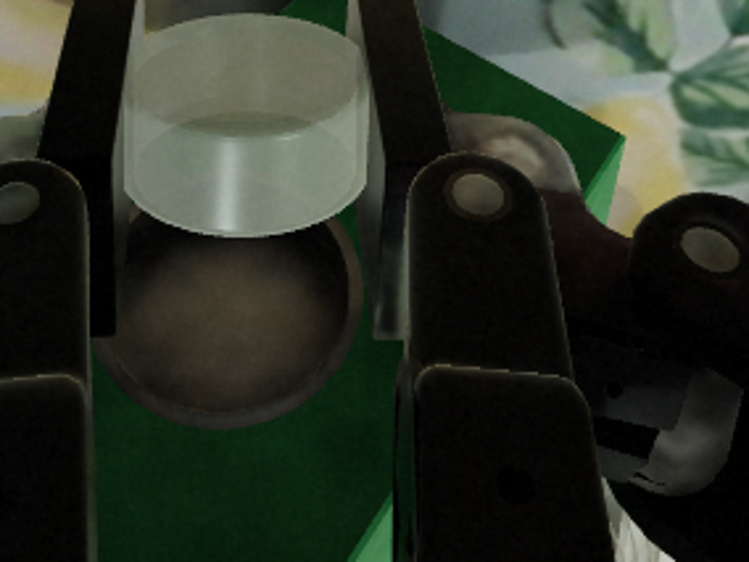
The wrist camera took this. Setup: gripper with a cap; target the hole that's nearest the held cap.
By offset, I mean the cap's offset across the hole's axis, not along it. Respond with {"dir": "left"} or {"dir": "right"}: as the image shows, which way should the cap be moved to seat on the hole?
{"dir": "left"}
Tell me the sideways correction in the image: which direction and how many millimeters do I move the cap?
Left, 2.5 mm
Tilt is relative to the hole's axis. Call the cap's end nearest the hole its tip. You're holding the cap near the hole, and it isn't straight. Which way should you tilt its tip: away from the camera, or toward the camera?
away
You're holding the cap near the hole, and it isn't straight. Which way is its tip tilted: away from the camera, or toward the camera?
toward
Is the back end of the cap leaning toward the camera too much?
No
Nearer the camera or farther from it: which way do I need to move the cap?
Farther from it.
